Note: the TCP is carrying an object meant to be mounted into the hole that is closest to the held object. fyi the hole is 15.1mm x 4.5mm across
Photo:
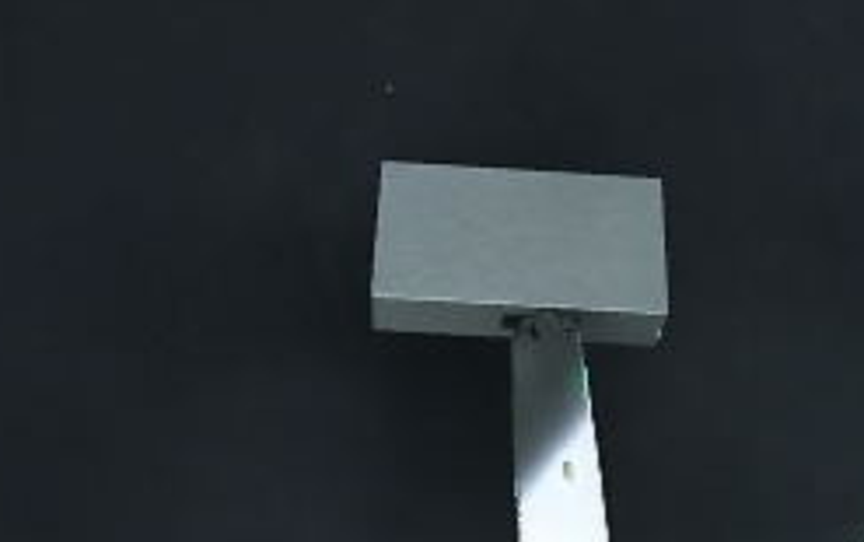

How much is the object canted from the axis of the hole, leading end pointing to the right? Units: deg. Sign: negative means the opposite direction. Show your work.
Leading end at [543, 318]
30 mm back along its center line: [557, 456]
If it were straight, that would be at [543, 459]
The difference has a component of 13.7 px to the right
At about 5.69 px/mm, that's 13.7 / 5.69 = 2.4 mm
Its rear end leans asin(2.4 / 30) = 5° that way, so its leading end points to the left
So: -5
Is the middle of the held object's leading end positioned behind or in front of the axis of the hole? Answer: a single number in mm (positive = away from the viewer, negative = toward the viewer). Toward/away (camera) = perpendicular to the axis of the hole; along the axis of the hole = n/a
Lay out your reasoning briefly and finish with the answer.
Leading end at [543, 318], hole at [540, 323]
Gap along the axis ≈ 2.1 mm
Pushed straight in, it lands at [544, 309]
Its miss has a component of 13.8 px toward the viewer
Scale that way ≈ 3.16 px/mm
Offset = 13.8 / 3.16 = 4.4 mm
So: -4.4
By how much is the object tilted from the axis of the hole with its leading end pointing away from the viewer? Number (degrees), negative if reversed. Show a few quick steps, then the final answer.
If it were straight, the object would be seen about 54° from end-on
It's seen about 53° from end-on
Its rear end leans 54 - 53 = 1° toward the viewer, so its leading end points away from the viewer
So: 1
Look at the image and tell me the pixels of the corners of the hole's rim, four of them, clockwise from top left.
[502, 313], [581, 318], [577, 332], [500, 328]
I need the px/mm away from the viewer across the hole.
3.1
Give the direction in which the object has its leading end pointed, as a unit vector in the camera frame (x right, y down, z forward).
[-0.04, -0.90, 0.43]
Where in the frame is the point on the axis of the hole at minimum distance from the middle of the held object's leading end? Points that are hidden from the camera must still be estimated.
[540, 332]
